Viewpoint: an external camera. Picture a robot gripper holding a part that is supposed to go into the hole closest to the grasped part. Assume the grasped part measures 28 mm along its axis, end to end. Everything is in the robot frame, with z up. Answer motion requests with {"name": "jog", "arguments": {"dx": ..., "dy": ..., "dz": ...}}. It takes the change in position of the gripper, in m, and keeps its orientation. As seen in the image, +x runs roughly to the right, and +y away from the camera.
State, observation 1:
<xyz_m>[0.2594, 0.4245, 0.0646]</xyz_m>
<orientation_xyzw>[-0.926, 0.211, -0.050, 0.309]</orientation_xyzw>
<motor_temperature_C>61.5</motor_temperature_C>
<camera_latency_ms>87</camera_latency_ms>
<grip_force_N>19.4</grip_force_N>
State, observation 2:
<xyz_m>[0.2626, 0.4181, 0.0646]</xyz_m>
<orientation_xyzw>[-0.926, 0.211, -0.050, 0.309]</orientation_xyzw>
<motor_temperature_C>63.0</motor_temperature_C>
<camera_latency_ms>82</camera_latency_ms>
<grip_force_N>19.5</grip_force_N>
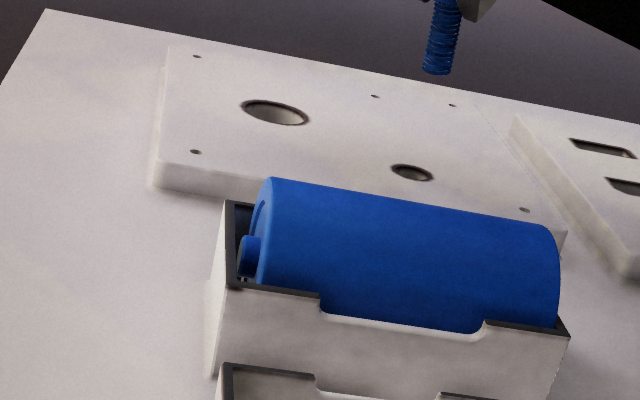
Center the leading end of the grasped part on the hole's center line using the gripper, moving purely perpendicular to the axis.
{"name": "jog", "arguments": {"dx": 0.0012, "dy": 0.0026, "dz": 0.0000}}
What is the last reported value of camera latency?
82 ms
